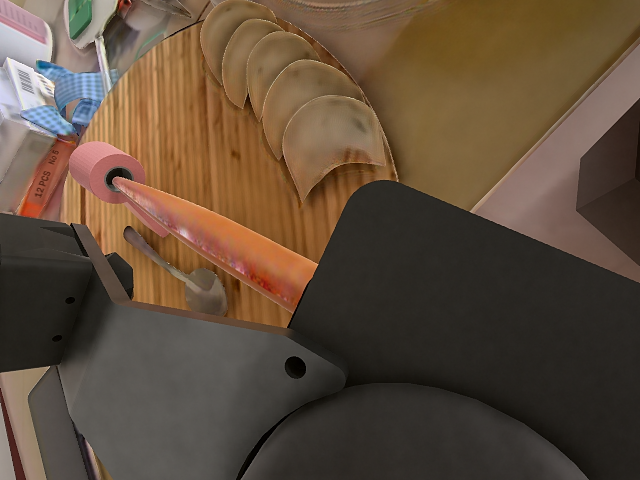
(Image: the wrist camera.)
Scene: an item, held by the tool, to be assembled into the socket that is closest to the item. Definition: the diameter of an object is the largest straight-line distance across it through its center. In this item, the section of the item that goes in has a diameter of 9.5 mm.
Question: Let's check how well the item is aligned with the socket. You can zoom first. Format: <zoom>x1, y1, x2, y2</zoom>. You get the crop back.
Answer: <zoom>70, 120, 170, 220</zoom>
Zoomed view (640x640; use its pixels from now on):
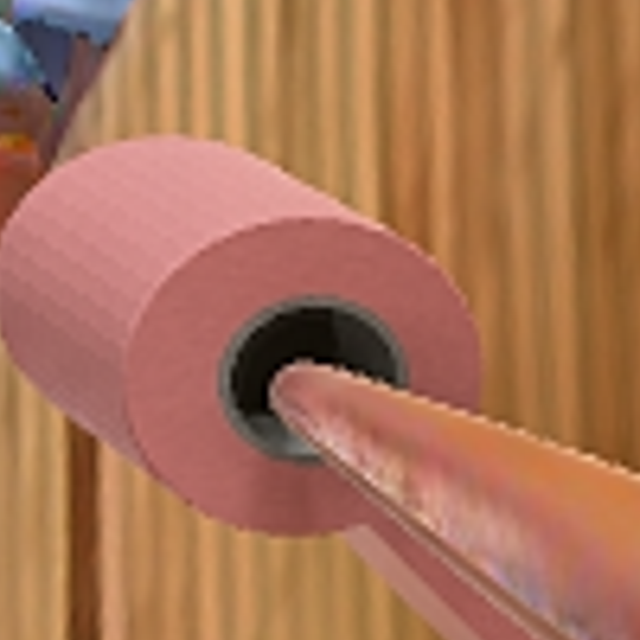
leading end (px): (290, 385)
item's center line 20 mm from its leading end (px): (426, 463)
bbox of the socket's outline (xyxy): [230, 306, 396, 454]
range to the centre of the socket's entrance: 23.7 cm
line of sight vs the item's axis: 38°
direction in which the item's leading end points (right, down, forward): [-0.85, -0.43, 0.30]
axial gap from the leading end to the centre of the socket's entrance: 3.1 mm
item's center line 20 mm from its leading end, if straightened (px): (396, 454)
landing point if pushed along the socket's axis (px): (274, 375)

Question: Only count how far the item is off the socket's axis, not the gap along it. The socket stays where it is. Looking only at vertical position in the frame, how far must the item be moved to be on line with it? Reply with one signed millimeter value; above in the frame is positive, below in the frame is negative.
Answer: -2.3 mm

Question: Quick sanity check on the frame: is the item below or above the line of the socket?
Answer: Above

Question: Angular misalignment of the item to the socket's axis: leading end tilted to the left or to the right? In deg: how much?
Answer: left, 6°

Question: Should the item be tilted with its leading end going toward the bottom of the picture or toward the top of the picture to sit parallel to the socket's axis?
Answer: down
